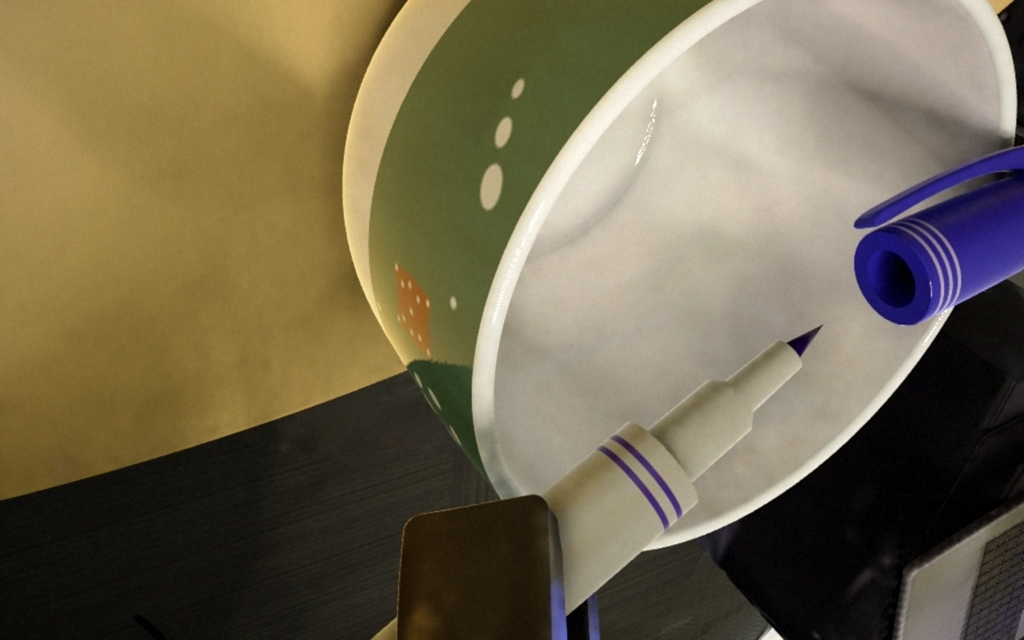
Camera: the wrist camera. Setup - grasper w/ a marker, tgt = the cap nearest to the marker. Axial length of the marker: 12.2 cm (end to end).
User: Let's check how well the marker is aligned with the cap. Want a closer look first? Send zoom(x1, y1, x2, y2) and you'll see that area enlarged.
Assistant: zoom(564, 60, 1024, 520)
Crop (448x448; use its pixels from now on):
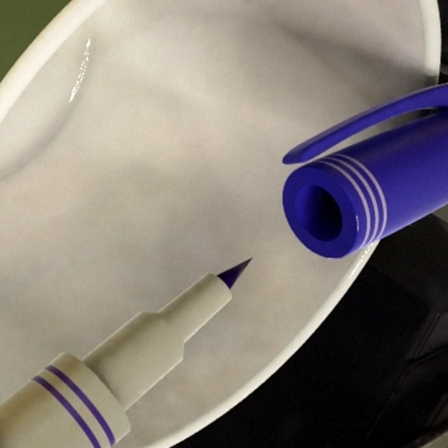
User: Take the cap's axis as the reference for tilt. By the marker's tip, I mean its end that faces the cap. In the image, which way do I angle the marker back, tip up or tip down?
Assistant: Tip down
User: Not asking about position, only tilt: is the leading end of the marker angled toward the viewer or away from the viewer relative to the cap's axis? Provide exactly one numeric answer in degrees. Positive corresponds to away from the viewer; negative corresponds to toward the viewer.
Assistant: -9
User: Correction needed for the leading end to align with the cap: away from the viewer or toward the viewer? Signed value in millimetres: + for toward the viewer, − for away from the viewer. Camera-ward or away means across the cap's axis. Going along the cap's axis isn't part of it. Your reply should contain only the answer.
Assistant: -8.8
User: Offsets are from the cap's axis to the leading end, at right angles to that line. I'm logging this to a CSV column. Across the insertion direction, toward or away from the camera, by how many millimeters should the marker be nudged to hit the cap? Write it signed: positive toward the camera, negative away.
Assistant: -8.8
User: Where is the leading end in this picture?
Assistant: (253, 256)
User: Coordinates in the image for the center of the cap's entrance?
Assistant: (318, 213)
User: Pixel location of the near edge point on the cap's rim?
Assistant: (337, 203)
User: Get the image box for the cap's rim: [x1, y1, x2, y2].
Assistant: [295, 184, 342, 241]
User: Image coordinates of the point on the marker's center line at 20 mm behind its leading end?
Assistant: (164, 332)
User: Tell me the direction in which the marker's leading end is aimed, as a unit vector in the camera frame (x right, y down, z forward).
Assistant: [0.77, -0.60, 0.19]
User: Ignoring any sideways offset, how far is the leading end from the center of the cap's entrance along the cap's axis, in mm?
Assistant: 22.7 mm
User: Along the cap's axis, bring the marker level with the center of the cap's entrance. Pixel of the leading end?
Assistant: (355, 209)
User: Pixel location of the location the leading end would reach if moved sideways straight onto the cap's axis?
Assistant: (220, 258)
